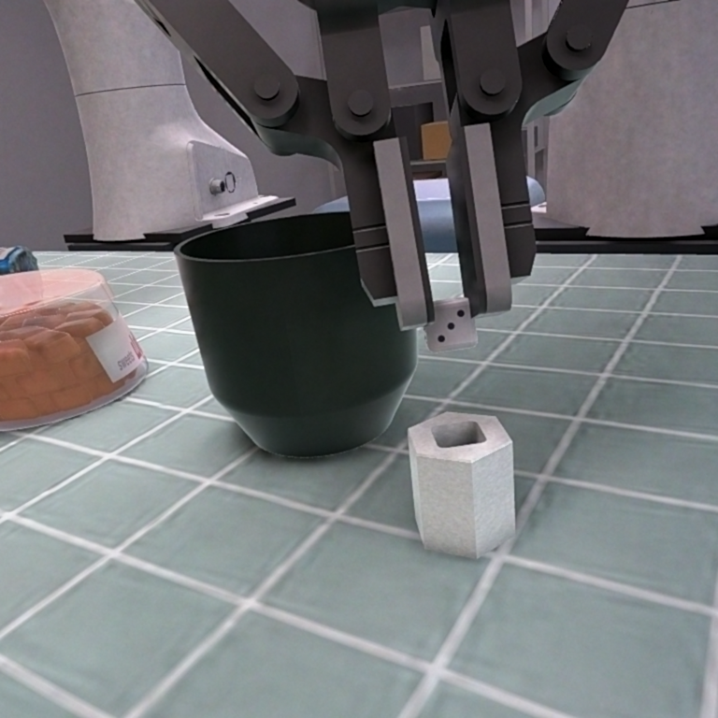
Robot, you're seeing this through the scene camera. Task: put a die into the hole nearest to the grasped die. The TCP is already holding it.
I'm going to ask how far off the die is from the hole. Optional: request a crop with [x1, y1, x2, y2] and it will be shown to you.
[300, 220, 560, 480]
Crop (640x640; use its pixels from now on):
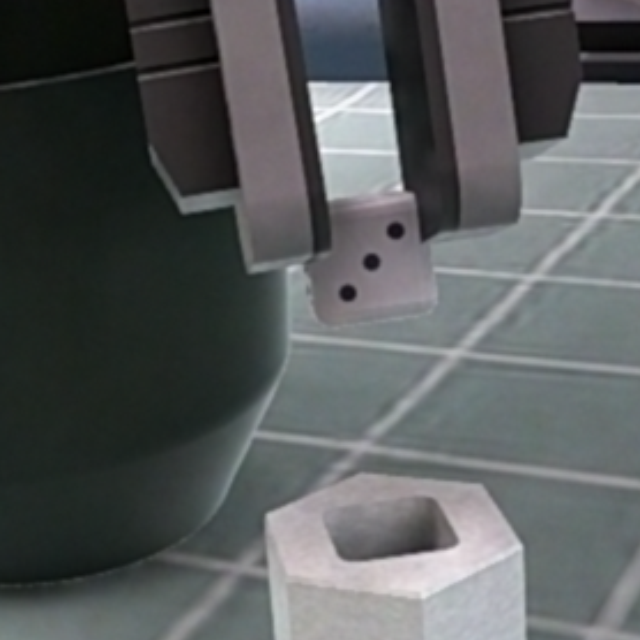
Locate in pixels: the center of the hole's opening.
[388, 528]
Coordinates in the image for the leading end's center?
[373, 317]
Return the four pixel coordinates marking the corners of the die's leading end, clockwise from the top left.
[309, 319], [424, 302], [441, 315], [317, 332]
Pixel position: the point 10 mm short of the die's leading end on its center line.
[359, 211]
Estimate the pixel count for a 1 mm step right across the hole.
10.1
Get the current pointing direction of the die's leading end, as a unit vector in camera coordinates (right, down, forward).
[0.15, 0.98, 0.12]
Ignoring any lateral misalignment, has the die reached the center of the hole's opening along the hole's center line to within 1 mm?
no
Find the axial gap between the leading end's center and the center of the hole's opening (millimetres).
23.2
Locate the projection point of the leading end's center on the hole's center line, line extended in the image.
[375, 311]
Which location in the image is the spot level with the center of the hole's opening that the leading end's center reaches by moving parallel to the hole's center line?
[387, 535]
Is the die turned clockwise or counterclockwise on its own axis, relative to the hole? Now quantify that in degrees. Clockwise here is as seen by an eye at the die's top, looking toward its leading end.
5.2 degrees clockwise
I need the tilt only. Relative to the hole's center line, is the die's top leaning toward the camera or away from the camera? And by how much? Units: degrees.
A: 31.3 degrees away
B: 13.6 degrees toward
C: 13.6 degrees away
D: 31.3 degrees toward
C
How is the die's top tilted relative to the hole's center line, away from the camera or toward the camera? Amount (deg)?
13.6 degrees away
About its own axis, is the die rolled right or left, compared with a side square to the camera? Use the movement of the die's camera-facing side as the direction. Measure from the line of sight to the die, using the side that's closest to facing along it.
right
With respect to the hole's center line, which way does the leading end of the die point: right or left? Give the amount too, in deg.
3.8 degrees right
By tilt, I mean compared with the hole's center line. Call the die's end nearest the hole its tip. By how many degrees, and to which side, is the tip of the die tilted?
3.8° to the right
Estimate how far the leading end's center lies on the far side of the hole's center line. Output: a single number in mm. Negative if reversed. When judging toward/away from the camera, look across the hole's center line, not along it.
-1.7
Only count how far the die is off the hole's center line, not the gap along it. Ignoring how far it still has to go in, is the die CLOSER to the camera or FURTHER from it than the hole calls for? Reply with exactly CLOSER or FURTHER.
CLOSER
